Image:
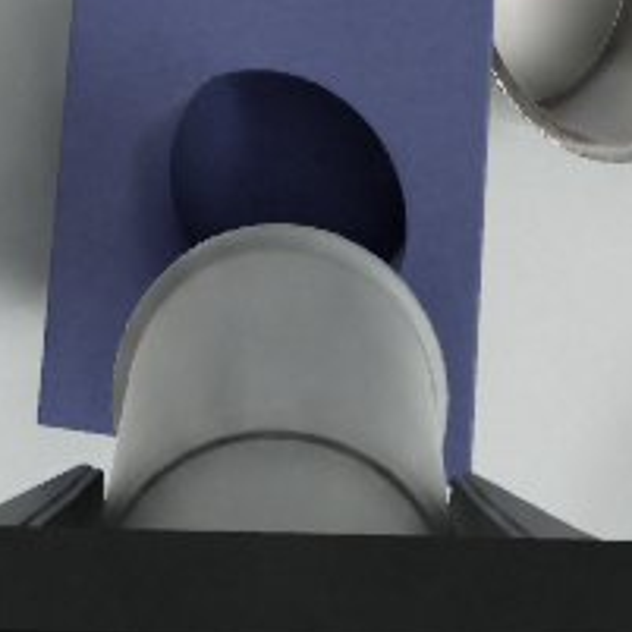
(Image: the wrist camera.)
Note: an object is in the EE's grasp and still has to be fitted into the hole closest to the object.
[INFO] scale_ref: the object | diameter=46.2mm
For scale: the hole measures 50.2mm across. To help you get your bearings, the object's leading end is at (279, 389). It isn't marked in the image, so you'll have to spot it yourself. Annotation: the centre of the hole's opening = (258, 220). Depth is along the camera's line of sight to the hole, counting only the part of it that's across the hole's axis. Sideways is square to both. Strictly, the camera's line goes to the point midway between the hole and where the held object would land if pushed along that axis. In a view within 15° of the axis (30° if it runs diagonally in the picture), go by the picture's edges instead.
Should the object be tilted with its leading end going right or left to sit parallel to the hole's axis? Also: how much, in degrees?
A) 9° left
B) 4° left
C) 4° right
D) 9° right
D
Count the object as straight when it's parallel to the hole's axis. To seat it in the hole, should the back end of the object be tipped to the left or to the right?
left
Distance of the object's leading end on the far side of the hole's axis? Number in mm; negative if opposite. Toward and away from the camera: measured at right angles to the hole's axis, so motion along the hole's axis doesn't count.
+7
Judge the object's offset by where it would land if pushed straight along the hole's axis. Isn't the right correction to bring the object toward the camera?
Yes
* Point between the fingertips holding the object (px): (267, 502)
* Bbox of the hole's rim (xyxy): [117, 70, 406, 375]
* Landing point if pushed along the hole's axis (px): (314, 307)
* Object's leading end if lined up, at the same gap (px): (213, 283)
